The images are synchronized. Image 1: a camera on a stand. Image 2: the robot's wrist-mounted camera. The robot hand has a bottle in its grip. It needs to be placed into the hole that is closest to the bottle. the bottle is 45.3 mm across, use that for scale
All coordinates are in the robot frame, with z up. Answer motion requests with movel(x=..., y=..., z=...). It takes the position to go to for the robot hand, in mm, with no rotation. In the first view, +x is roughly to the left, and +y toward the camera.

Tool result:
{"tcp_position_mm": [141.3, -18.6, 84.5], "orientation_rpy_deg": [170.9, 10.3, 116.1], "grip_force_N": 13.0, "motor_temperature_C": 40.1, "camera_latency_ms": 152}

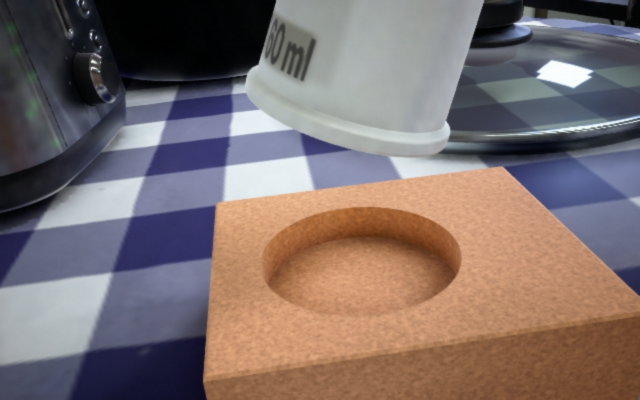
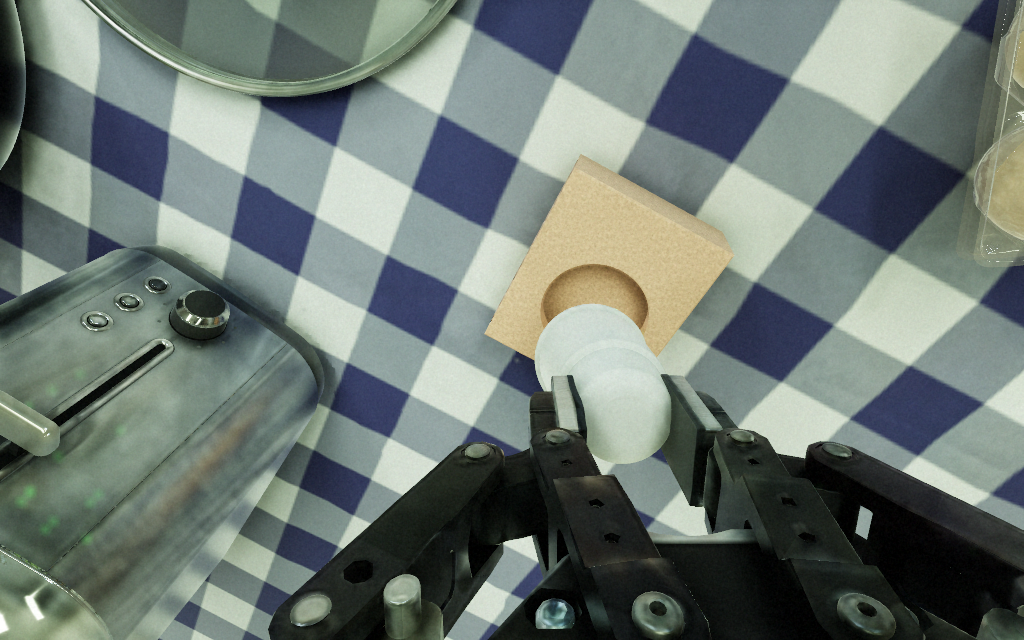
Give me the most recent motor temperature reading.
40.1 C
